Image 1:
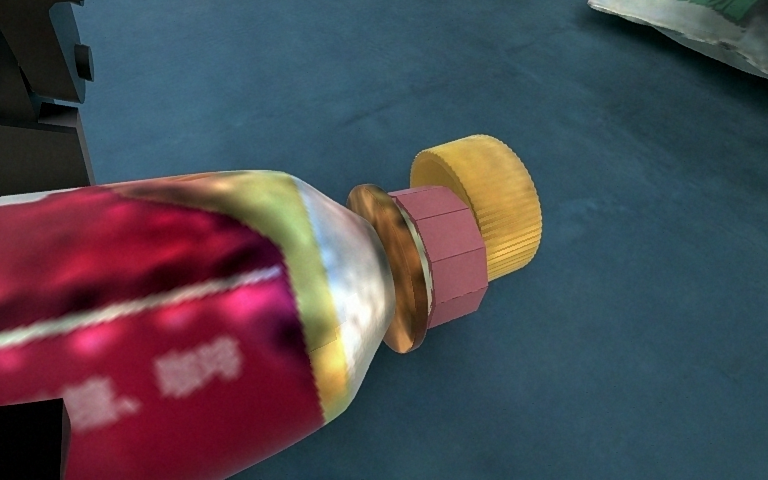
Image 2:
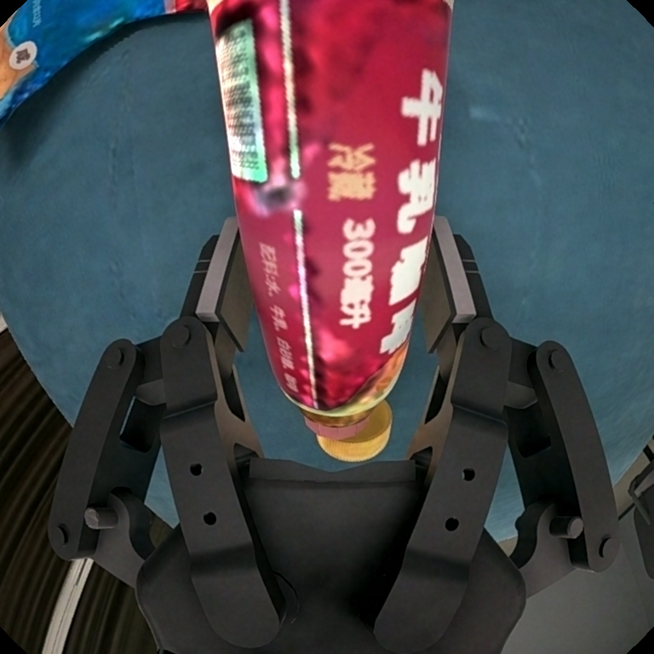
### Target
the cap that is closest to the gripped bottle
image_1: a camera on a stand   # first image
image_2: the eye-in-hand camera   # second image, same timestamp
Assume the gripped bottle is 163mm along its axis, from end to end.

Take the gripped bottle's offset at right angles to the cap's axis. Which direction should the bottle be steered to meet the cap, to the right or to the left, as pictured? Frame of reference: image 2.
It should be steered to the right.

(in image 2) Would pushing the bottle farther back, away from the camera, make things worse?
No

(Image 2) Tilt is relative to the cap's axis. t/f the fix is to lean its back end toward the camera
false

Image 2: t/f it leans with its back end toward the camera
true
